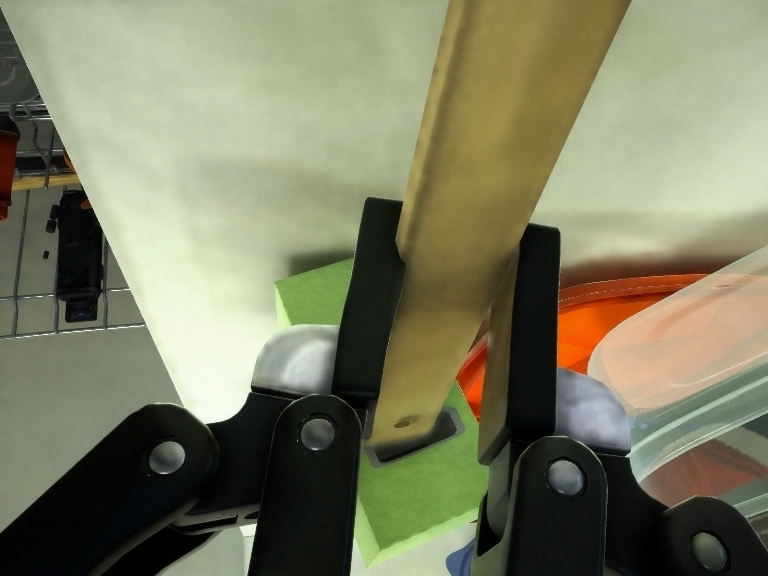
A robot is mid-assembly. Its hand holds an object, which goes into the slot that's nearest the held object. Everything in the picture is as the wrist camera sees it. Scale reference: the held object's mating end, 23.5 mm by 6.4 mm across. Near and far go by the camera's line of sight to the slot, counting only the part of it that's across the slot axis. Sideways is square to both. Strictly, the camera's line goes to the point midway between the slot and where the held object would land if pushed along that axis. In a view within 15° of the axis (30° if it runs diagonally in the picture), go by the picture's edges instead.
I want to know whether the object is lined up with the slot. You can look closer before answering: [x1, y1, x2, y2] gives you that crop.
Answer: [250, 320, 500, 570]
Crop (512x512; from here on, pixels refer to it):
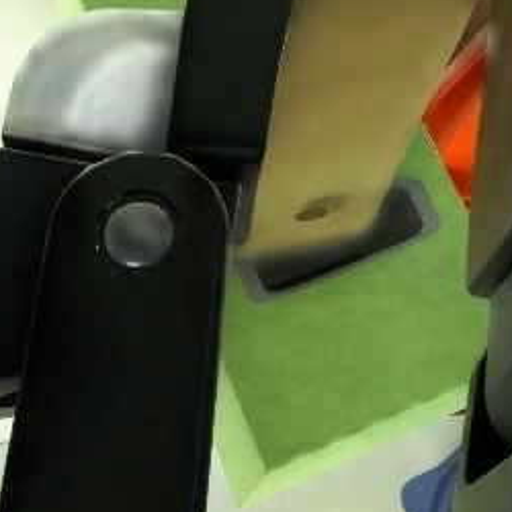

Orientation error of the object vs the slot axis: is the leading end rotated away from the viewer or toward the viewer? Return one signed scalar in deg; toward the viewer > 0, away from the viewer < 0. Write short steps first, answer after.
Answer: If it were straight, the object would be seen about 18° from end-on
It's seen about 19° from end-on
Its rear end leans 19 - 18 = 1° away from the viewer, so its leading end points toward the viewer
=> 1

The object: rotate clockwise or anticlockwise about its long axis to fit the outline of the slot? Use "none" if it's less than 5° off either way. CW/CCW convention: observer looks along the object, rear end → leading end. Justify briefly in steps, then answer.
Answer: Across its leading end, its midline runs from x=214, y=243 to x=354, y=219
Matched to the slot, that would run from x=218, y=257 to x=349, y=206
So it's rolled about 12° clockwise
=> anticlockwise

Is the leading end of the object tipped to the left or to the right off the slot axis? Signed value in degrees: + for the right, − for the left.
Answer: 1
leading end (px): x=285, y=231
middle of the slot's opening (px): x=337, y=237
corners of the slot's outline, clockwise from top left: x=244, y=242, x=403, y=180, x=428, y=232, x=267, y=297
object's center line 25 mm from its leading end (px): x=306, y=169
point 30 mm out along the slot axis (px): x=372, y=167
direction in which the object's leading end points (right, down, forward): [-0.10, 0.51, 0.85]
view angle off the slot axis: 19°

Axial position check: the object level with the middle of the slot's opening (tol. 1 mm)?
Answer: yes
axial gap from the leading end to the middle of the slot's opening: 0.4 mm
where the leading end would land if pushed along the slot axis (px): x=284, y=232
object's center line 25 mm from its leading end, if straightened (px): x=307, y=173
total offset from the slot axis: 7.6 mm
